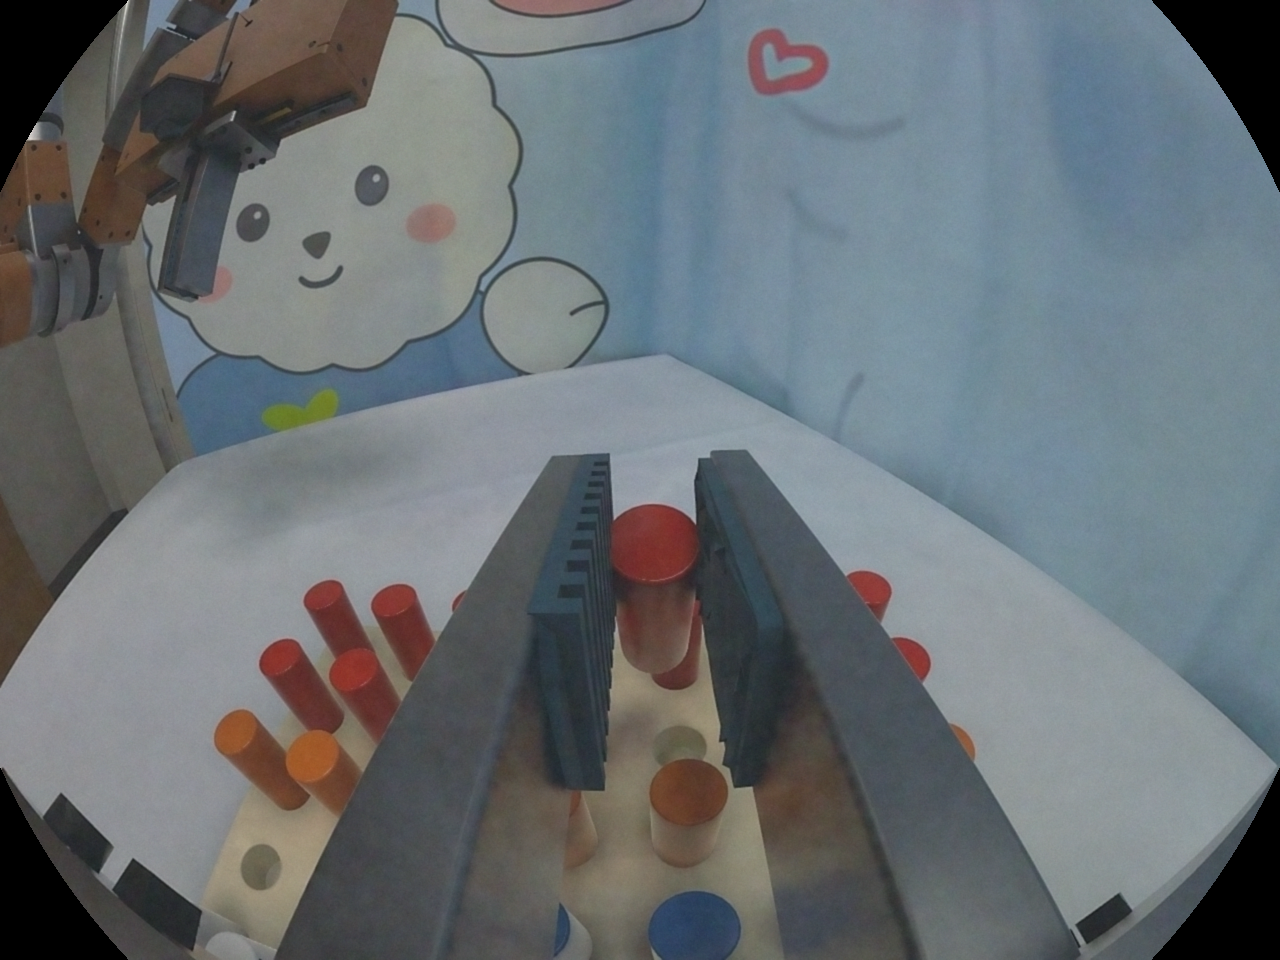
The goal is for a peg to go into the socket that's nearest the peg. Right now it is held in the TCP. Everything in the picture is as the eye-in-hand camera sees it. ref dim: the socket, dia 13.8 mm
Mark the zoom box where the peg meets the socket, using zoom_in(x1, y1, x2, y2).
zoom_in(460, 370, 880, 790)
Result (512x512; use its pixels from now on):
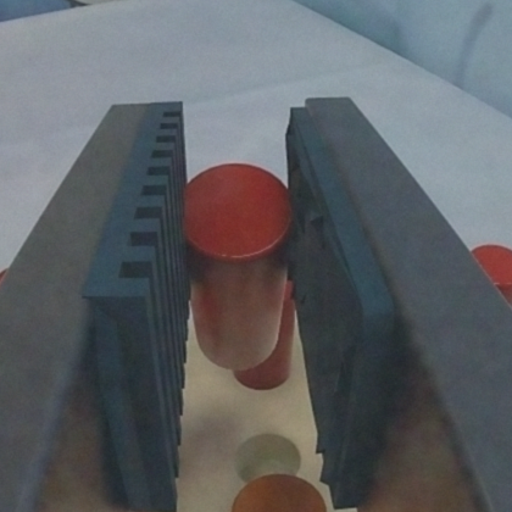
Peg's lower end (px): (237, 333)
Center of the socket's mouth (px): (267, 459)
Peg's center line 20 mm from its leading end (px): (236, 283)
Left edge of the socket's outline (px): (233, 459)
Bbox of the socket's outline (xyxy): [234, 433, 300, 487]
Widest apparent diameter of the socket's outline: 66 px
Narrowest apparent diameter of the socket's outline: 54 px
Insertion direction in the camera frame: [0.04, 0.88, 0.48]
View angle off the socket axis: 30°
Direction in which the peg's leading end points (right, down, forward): [0.03, 0.66, 0.75]
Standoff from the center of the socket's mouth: 34.4 mm
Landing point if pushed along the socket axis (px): (240, 435)
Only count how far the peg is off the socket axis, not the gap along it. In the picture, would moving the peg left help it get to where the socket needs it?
No
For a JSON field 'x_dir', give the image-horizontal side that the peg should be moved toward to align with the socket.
right
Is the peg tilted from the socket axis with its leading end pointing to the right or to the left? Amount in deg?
1° left
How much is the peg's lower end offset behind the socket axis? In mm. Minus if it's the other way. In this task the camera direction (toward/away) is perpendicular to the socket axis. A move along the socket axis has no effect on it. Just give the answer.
+6.4
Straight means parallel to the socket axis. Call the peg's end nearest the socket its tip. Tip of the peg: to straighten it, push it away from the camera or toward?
Toward
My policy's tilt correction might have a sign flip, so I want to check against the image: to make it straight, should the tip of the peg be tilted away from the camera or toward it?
The tip should be tilted toward the camera.
